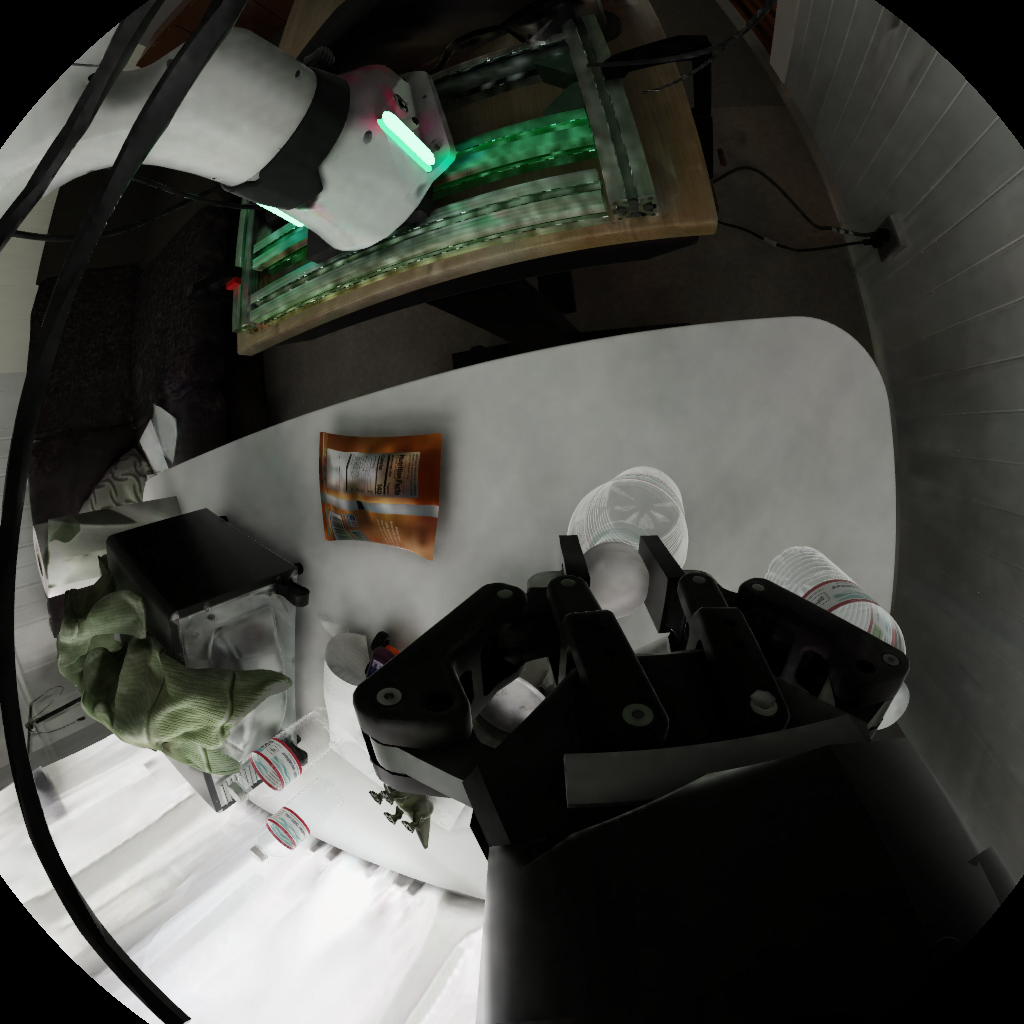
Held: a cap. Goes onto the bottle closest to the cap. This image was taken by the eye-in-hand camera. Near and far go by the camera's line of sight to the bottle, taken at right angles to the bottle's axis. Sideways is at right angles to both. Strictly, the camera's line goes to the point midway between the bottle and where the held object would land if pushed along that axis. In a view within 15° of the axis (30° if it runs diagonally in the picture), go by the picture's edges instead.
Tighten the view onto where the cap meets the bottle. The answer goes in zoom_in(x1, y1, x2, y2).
zoom_in(550, 470, 700, 620)
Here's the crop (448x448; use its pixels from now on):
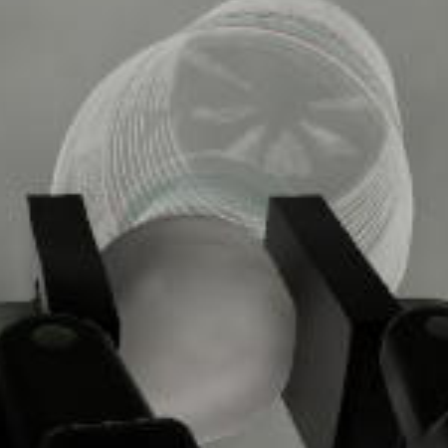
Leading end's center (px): (178, 313)
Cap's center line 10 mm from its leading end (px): (193, 350)
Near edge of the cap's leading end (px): (222, 219)
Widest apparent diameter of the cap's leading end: 215 px
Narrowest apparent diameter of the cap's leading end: 187 px
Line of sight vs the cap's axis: 29°
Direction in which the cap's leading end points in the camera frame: [0.03, -0.31, 0.95]
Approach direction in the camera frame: [0.35, -0.16, 0.92]
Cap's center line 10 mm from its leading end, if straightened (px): (166, 338)
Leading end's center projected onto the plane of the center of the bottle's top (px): (199, 267)
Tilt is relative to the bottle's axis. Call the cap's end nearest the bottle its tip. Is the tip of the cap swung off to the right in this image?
No.
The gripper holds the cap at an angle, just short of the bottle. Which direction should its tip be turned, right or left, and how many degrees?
Right, 21 degrees
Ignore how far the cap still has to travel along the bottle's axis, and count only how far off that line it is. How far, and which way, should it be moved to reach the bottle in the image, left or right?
1 mm right
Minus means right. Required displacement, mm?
-1 mm
